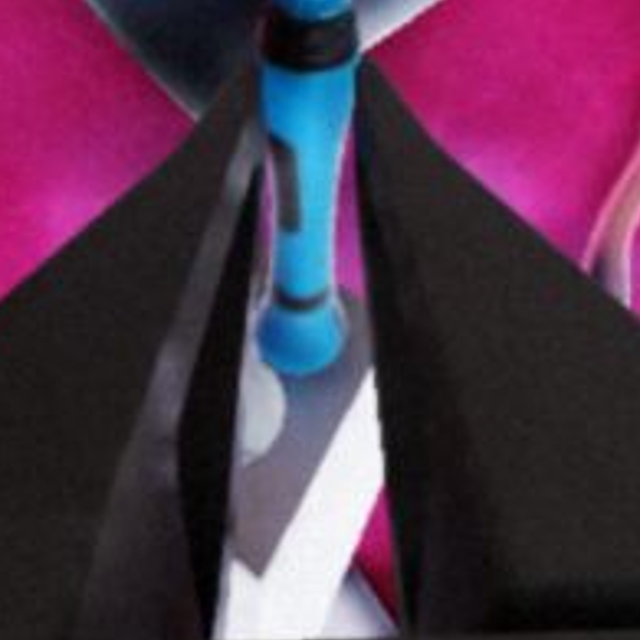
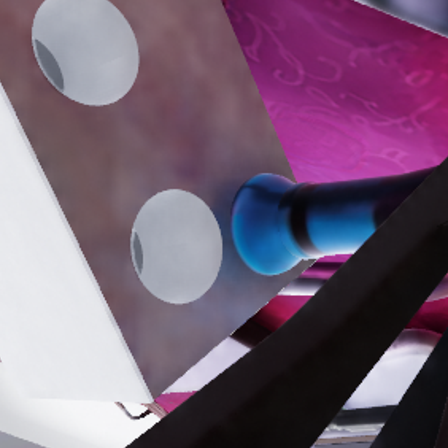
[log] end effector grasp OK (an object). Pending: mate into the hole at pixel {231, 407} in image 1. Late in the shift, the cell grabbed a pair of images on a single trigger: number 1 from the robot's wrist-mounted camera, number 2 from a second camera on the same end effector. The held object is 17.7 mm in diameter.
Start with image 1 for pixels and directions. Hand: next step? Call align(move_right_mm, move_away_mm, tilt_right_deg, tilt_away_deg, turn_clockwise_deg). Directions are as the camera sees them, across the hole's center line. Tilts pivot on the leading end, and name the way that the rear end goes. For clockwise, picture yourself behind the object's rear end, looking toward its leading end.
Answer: align(-12.3, -10.1, 0, 3, 0)
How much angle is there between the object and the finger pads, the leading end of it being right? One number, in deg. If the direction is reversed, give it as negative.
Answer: -2.6
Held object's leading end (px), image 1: (300, 328)
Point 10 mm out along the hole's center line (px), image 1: (231, 362)
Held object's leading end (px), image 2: (266, 224)
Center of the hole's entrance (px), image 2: (179, 245)
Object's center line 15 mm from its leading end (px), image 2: (329, 218)
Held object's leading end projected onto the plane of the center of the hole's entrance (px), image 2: (248, 227)
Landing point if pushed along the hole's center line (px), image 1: (299, 347)
